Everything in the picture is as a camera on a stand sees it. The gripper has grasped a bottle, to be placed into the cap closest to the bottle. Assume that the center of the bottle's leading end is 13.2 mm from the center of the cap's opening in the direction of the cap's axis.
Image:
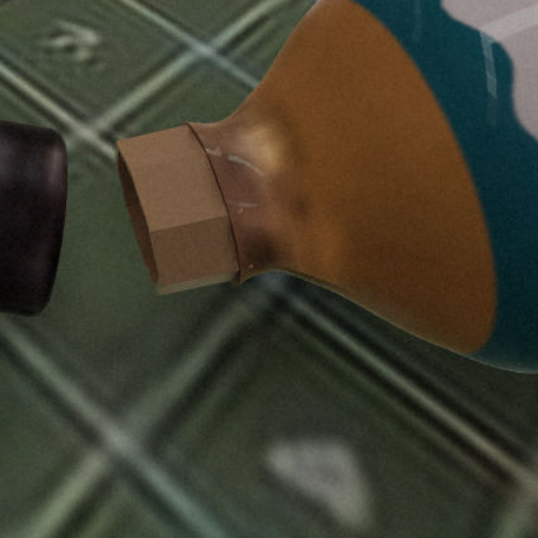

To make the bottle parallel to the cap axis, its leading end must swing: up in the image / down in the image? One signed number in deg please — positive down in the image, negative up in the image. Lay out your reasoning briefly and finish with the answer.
Leading end at [136, 217]
50 mm back along its center line: [451, 150]
If it were straight, that would be at [458, 276]
The difference has a component of 122.5 px up in the image
At about 6.57 px/mm, that's 122.5 / 6.57 = 18.6 mm
Its back end leans asin(18.6 / 50) = 22° that way, so its leading end points down in the image
=> -22
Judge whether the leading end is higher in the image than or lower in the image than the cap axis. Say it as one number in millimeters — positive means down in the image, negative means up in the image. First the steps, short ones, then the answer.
Leading end at [136, 217], cap at [52, 221]
Gap along the axis ≈ 13.2 mm
Pushed straight in, it lands at [54, 202]
Its miss has a component of 19.7 px up in the image
Scale that way ≈ 6.34 px/mm
Offset = 19.7 / 6.34 = 3.1 mm
=> -3.1
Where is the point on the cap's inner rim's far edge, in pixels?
[42, 219]
